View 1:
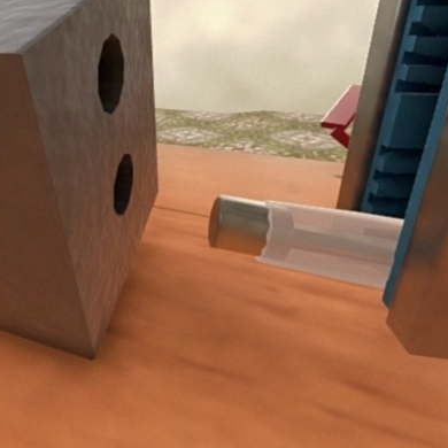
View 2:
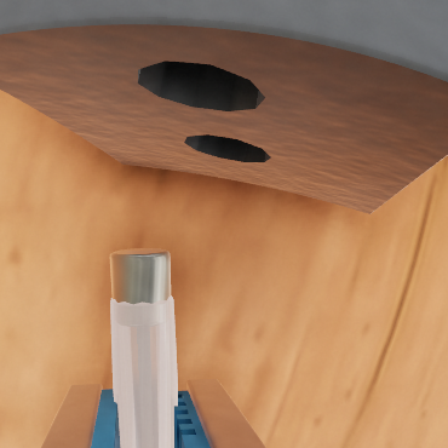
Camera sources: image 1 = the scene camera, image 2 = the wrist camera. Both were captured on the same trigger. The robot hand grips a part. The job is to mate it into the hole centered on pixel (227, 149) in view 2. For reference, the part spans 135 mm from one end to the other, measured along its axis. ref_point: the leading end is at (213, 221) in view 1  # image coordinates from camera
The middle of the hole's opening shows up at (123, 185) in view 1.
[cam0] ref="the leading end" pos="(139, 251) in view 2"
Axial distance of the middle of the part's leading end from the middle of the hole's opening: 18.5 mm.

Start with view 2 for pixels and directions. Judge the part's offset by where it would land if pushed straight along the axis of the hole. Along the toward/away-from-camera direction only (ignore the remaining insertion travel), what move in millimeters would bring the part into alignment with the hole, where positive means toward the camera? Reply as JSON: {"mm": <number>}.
{"mm": -1}
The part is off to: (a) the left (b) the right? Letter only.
a
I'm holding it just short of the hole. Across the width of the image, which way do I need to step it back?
To the right.
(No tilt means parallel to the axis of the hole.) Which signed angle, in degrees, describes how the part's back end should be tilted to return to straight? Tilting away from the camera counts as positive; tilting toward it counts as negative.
-8°
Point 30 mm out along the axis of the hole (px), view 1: (289, 209)
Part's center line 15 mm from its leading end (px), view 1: (311, 238)
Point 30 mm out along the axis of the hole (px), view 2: (190, 335)
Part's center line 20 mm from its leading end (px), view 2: (144, 373)
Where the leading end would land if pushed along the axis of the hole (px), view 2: (161, 134)
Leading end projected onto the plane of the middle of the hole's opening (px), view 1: (106, 203)
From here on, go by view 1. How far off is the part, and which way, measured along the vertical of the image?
4 mm toward the bottom
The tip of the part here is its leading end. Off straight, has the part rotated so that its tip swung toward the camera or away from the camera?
Toward the camera
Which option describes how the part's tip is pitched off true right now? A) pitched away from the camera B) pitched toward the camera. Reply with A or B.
B
